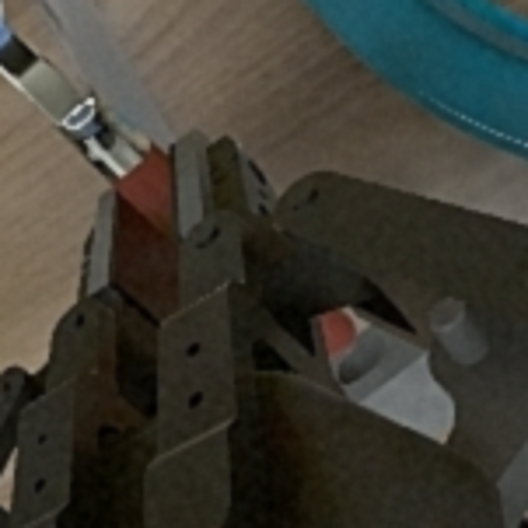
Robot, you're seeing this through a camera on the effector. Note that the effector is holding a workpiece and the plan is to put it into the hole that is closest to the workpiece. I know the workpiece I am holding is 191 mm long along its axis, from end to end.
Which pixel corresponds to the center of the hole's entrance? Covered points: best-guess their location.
[361, 360]
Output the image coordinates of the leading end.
[337, 347]
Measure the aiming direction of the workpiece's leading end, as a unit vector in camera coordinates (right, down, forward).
[0.55, 0.56, 0.62]
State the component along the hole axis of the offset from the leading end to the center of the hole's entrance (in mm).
19.2 mm
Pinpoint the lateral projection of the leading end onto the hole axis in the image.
[320, 330]
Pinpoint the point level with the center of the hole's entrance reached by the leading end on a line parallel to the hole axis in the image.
[378, 377]
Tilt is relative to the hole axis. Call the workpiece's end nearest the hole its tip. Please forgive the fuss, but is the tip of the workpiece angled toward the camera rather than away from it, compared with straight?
No
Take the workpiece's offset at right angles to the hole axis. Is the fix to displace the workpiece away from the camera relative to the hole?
Yes
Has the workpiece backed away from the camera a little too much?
No
